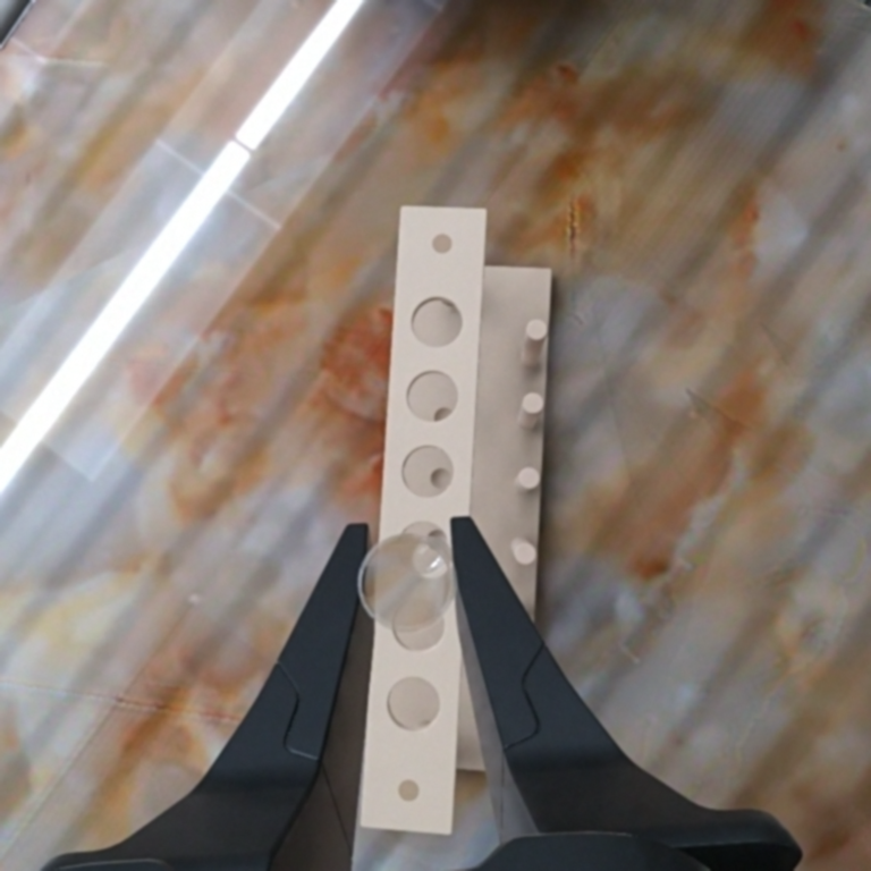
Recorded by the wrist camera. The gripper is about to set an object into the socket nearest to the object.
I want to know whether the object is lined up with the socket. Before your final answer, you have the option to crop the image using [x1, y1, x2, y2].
[360, 490, 490, 620]
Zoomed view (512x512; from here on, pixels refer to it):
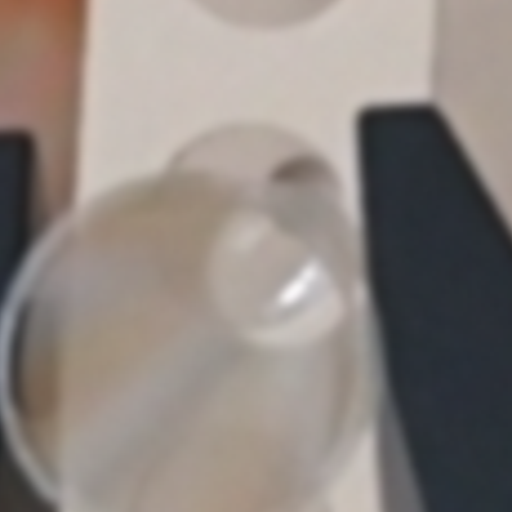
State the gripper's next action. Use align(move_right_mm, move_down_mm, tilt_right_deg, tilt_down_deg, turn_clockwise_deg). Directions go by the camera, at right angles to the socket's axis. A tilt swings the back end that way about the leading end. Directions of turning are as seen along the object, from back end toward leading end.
align(-3.3, -3.7, -3, 2, 0)
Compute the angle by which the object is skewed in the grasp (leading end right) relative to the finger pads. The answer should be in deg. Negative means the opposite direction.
1
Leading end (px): (283, 269)
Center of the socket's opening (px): (250, 228)
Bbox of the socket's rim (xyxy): [149, 125, 353, 331]
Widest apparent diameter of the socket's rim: 206 px
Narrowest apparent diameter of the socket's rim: 202 px
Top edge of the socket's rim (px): (251, 125)
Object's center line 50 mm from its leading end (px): (269, 283)
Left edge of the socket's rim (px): (148, 228)
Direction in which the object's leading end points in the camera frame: [0.02, 0.12, 0.99]
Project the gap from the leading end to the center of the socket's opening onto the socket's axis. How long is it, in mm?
Hard to tell when looking along the axis: about 0 to 20 mm. A look from the side would settle it.
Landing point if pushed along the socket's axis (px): (285, 267)
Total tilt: 4°
